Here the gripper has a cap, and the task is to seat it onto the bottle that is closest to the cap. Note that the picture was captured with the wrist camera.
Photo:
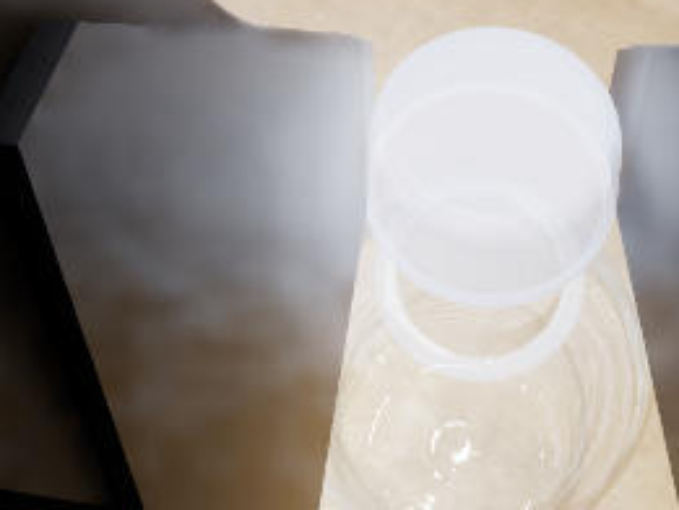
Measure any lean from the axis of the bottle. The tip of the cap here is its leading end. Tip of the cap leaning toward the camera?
Yes

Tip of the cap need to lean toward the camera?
No

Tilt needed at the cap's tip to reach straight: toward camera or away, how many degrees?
Away, 6°
